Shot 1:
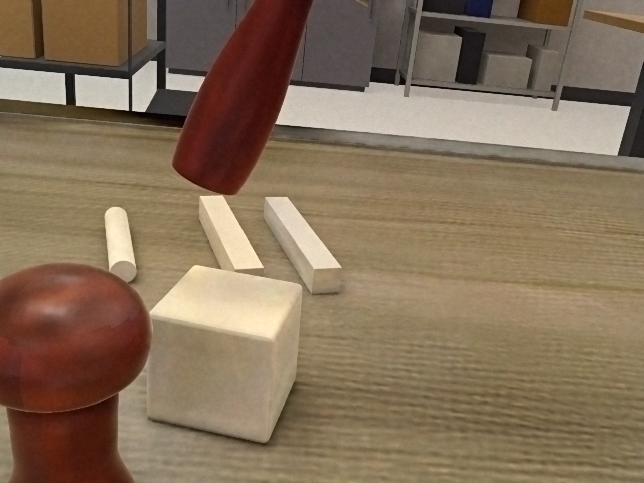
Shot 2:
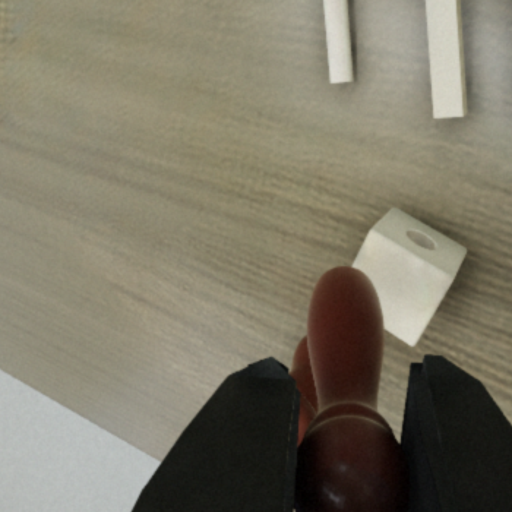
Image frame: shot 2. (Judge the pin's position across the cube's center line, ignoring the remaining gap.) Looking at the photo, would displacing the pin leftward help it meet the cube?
No
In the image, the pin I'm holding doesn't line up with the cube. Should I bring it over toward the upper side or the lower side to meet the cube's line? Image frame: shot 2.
lower
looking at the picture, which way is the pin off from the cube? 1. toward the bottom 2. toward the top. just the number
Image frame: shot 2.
2
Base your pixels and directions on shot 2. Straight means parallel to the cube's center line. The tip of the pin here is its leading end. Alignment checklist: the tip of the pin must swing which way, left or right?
right
